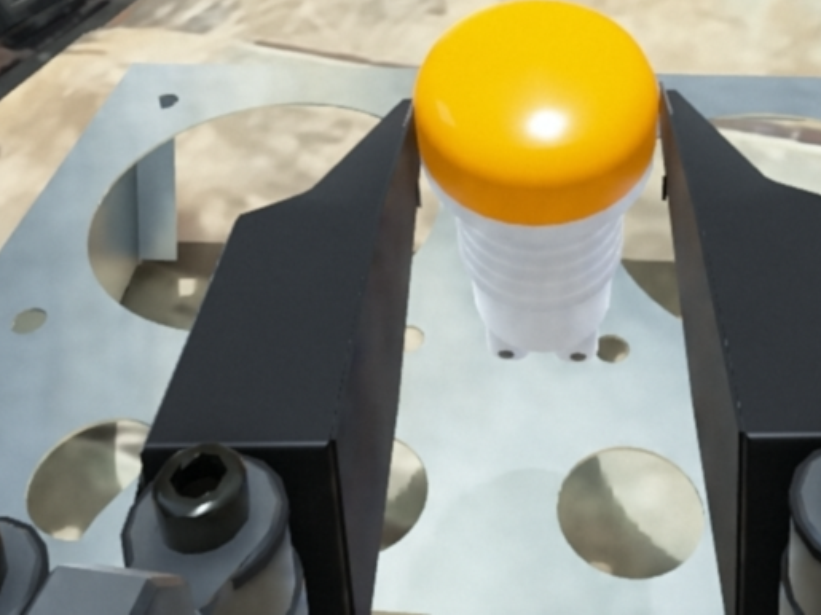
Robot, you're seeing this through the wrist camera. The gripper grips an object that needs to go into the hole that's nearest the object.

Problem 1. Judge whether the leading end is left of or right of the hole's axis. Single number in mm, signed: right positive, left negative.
-12

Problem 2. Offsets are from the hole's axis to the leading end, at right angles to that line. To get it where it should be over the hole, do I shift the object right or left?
right
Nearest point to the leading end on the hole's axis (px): (631, 317)
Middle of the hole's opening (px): (629, 509)
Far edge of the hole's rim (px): (627, 446)

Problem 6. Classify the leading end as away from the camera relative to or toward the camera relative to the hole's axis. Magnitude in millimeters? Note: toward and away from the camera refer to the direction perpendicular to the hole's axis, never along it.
Toward, 2 mm
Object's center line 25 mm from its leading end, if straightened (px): (539, 173)
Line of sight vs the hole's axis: 38°

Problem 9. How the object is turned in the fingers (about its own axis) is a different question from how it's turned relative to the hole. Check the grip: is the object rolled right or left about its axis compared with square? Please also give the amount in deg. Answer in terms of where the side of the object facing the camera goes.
Left, 3°

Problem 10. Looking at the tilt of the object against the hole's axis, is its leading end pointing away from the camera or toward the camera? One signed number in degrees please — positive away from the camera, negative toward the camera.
14
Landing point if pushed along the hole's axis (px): (548, 518)
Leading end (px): (543, 326)
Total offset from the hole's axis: 12 mm
